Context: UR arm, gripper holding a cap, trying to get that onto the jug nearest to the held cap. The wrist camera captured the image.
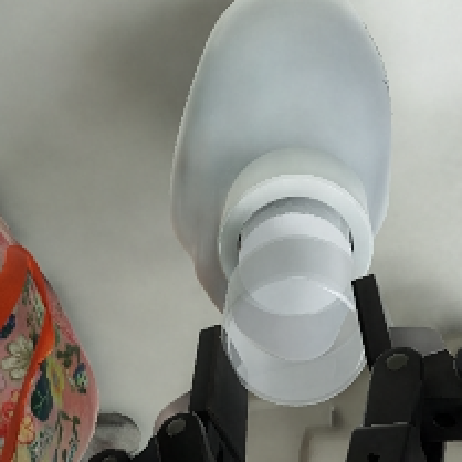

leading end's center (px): [297, 301]
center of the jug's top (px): [295, 266]
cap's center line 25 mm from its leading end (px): [296, 343]
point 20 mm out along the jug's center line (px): [297, 295]
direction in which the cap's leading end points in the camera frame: [-0.01, -0.46, 0.89]
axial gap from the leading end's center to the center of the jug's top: 23.7 mm
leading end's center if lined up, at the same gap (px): [297, 301]
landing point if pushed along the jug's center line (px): [295, 266]
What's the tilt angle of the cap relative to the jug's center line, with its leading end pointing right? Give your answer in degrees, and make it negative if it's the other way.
2
